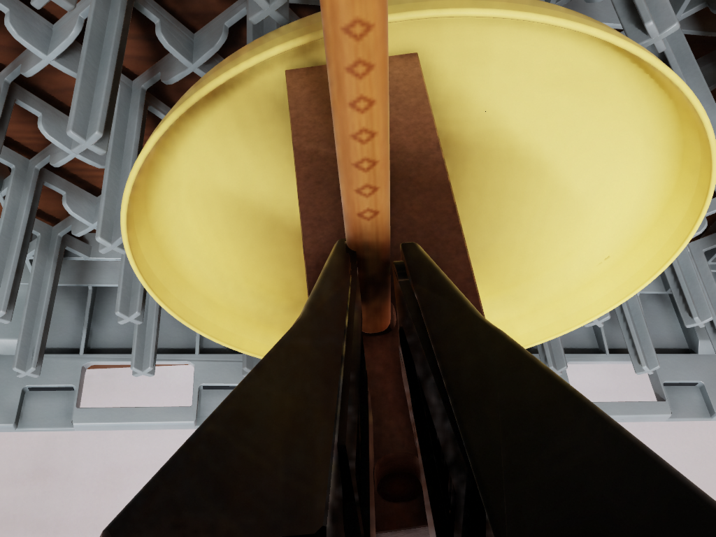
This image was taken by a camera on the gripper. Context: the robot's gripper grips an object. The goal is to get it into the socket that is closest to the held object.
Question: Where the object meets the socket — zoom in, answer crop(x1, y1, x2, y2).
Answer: crop(310, 240, 470, 400)
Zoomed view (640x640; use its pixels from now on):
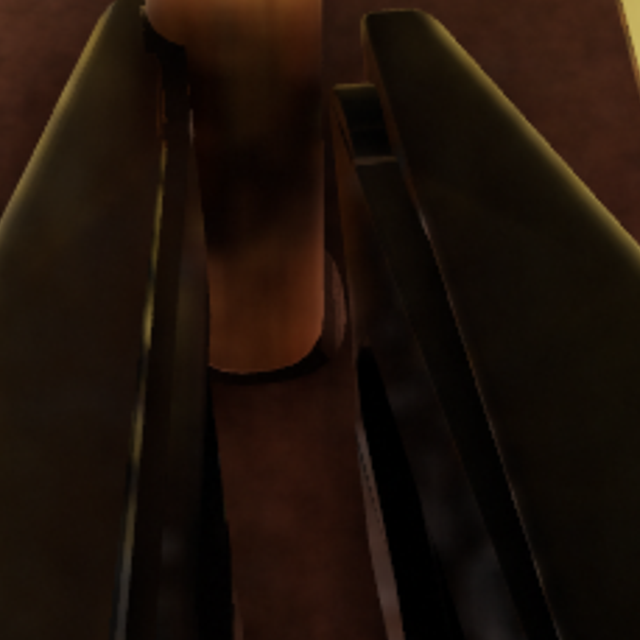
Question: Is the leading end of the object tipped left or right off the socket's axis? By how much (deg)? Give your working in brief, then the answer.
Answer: Leading end at [252, 319]
10 mm back along its center line: [246, 218]
If it were straight, that would be at [243, 218]
The difference has a component of 3.4 px right
At about 21.07 px/mm, that's 3.4 / 21.07 = 0.2 mm
Its tail end leans asin(0.2 / 10) = 1° that way, so its leading end points left
Answer: Left, 1°
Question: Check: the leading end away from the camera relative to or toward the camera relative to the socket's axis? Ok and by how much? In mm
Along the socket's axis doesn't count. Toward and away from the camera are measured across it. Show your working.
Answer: Leading end at [252, 319], socket at [256, 306]
Gap along the axis ≈ 3.1 mm
Pushed straight in, it lands at [255, 348]
Its miss has a component of 42.1 px toward the camera
Scale that way ≈ 17.08 px/mm
Offset = 42.1 / 17.08 = 2.5 mm
Answer: Toward, 2.5 mm
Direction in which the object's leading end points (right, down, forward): [0.05, 0.54, 0.84]
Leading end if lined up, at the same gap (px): [254, 276]
